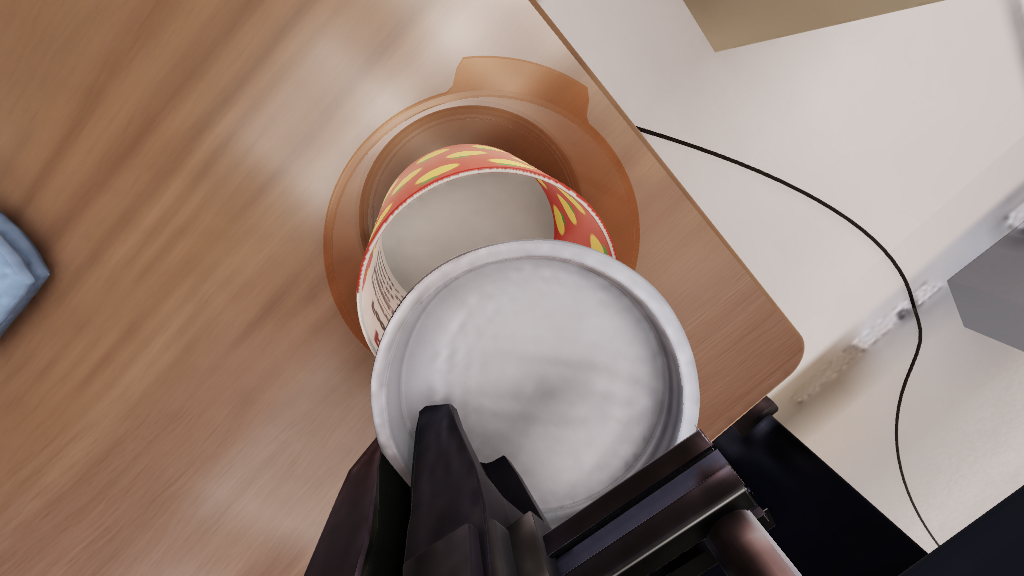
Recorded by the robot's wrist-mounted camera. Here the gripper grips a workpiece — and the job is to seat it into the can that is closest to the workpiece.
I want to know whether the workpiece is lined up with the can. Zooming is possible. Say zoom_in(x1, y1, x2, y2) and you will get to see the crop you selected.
zoom_in(280, 36, 820, 576)
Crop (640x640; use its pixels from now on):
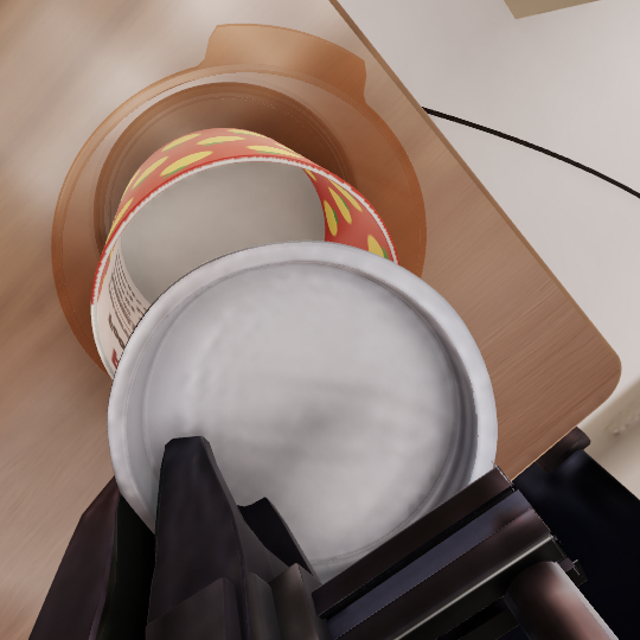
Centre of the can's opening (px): (255, 315)
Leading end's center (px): (298, 415)
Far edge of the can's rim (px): (299, 427)
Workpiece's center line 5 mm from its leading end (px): (299, 425)
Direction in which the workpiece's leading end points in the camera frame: [0.01, -0.14, 0.99]
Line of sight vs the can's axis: 27 degrees
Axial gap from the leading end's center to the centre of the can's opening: 13.6 mm
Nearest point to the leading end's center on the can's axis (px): (267, 348)
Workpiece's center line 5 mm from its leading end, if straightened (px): (304, 431)
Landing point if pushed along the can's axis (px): (283, 377)

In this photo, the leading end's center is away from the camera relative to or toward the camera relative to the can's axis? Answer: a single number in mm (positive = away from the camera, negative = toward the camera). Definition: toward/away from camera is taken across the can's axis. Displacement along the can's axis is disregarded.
16.0

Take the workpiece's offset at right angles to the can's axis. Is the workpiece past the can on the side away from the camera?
Yes

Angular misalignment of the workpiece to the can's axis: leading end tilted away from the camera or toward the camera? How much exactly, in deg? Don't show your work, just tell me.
19 degrees away

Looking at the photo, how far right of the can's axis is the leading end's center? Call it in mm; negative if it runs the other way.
0.8

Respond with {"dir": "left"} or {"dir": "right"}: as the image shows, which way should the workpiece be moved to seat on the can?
{"dir": "left"}

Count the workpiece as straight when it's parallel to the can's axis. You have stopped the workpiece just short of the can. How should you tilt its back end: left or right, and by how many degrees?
Right, 6°
